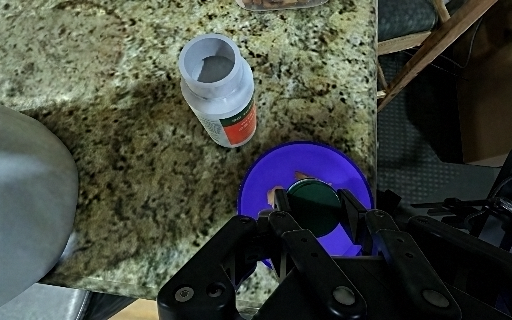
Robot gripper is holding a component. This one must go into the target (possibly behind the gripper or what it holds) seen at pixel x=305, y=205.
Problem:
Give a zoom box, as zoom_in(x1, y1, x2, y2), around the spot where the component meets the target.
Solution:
zoom_in(130, 60, 390, 320)
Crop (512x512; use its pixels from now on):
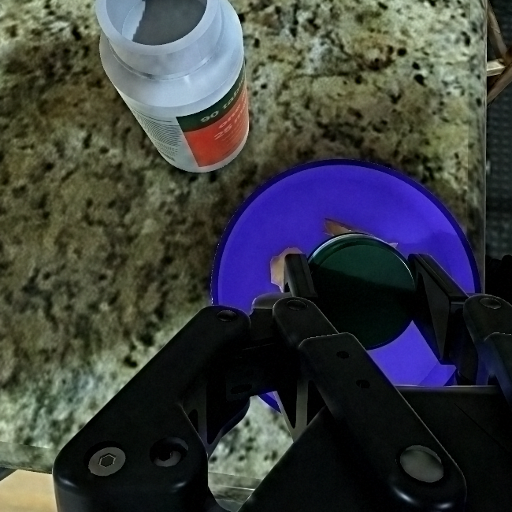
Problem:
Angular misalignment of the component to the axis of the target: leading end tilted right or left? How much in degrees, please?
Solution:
Left, 1°
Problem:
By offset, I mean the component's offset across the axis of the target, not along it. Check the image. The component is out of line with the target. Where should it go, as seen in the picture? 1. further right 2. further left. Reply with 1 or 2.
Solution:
1
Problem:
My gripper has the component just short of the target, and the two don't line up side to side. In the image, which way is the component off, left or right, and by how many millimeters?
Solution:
Left, 2 mm
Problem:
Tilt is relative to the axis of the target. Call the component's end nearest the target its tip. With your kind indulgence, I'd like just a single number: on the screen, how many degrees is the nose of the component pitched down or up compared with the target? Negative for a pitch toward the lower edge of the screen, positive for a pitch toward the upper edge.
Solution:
+17°
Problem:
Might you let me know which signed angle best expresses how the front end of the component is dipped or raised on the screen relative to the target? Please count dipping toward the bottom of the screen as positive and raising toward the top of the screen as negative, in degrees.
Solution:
-17°
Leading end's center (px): [352, 285]
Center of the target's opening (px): [345, 286]
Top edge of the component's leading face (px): [353, 232]
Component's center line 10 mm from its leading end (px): [359, 292]
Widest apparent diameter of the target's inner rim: 266 px
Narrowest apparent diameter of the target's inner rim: 252 px
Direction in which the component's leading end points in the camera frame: [0.02, -0.07, 1.00]
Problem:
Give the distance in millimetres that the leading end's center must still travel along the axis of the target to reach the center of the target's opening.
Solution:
Hard to tell from nearly end-on: probably 10 to 31 mm. A look from the side would help.
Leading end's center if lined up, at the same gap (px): [357, 284]
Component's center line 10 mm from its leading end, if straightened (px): [358, 284]
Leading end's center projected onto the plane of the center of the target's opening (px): [340, 287]
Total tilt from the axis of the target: 17°
